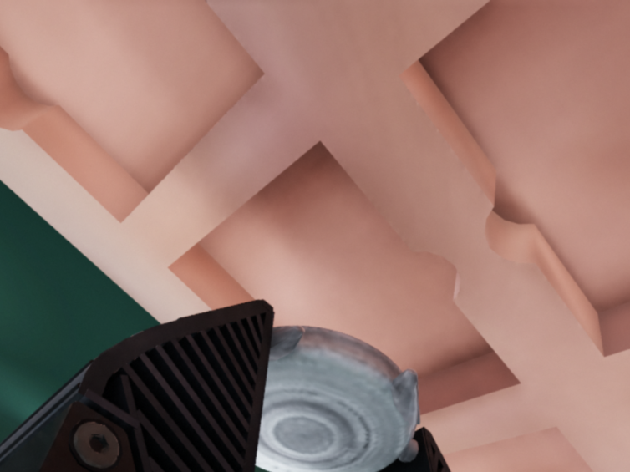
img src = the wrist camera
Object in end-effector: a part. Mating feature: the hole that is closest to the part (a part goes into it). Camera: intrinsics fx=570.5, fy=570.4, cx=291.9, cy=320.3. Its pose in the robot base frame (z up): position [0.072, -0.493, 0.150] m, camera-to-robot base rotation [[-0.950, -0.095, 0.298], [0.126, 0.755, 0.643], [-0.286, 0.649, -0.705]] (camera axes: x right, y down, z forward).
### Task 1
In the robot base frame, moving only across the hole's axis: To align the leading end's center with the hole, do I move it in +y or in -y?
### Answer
+y
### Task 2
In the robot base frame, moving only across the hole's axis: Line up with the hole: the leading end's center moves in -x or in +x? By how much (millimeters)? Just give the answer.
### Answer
+x, 4.1 mm
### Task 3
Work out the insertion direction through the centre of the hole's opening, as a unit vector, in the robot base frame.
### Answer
[0.00, 0.00, -1.00]
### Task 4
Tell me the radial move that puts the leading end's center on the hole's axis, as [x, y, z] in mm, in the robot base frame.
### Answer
[4.1, 12.6, 0.0]
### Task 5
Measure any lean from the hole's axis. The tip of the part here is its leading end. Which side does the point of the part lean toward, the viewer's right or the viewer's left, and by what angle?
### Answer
The viewer's left, 7.4°
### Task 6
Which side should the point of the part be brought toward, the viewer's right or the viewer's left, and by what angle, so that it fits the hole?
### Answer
The viewer's right, 7.4°
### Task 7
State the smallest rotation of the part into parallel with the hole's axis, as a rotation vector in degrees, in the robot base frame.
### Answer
[2, 7, 0]
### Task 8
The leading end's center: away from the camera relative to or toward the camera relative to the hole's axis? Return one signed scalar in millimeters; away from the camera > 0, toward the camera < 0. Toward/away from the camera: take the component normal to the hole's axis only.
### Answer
-13.2
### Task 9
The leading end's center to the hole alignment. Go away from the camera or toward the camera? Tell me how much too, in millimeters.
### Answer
away, 13.2 mm
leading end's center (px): x=310, y=394
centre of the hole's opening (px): x=337, y=320
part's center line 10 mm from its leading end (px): x=303, y=433
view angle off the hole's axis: 43.5 degrees
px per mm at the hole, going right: 3.7
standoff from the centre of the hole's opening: 37.4 mm
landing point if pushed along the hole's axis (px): x=349, y=284
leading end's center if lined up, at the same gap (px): x=299, y=429
